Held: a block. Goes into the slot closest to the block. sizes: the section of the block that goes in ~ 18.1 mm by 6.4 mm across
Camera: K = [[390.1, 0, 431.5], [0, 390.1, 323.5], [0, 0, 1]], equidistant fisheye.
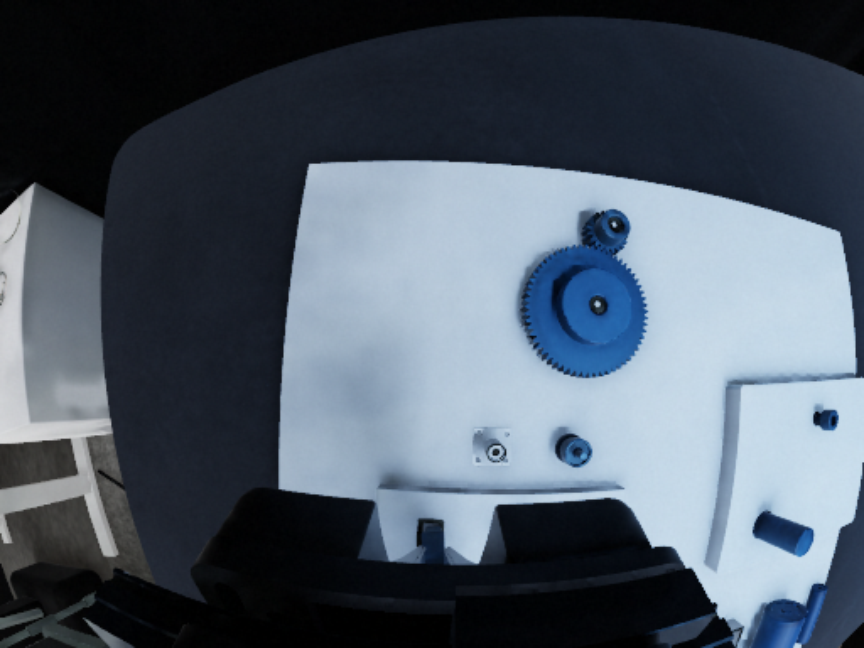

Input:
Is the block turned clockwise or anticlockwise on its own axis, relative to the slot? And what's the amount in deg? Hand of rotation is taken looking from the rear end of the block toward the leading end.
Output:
anticlockwise, 7°
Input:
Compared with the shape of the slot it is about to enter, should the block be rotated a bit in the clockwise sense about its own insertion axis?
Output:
Yes
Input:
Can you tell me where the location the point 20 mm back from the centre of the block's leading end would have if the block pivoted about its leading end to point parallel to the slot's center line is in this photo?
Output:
(433, 563)
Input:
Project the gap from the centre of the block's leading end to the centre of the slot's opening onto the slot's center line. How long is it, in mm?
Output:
1.0 mm
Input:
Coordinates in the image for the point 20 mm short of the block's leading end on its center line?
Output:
(434, 563)
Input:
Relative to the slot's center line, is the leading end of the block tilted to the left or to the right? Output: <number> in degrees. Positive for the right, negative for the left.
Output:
-1
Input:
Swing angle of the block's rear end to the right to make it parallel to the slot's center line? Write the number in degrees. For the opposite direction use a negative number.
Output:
-1
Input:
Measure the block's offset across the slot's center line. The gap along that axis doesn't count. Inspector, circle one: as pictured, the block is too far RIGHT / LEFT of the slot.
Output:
Right
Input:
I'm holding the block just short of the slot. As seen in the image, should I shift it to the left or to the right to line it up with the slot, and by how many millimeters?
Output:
To the left, 2.4 mm
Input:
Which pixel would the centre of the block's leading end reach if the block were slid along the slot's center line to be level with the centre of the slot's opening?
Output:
(435, 542)
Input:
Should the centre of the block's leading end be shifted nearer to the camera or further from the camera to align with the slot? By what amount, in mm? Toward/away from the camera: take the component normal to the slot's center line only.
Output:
nearer, 0.1 mm
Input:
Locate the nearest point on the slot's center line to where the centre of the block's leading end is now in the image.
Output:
(429, 543)
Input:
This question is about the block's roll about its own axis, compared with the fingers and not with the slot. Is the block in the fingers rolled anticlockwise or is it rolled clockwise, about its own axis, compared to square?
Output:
anticlockwise
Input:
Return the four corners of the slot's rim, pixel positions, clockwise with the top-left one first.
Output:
(422, 522), (439, 523), (437, 560), (420, 559)
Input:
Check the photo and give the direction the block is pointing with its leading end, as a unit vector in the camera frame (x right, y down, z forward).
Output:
[0.02, 0.14, 0.99]
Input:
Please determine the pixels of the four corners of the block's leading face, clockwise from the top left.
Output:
(426, 526), (440, 525), (443, 560), (429, 561)
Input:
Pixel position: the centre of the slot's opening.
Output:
(429, 542)
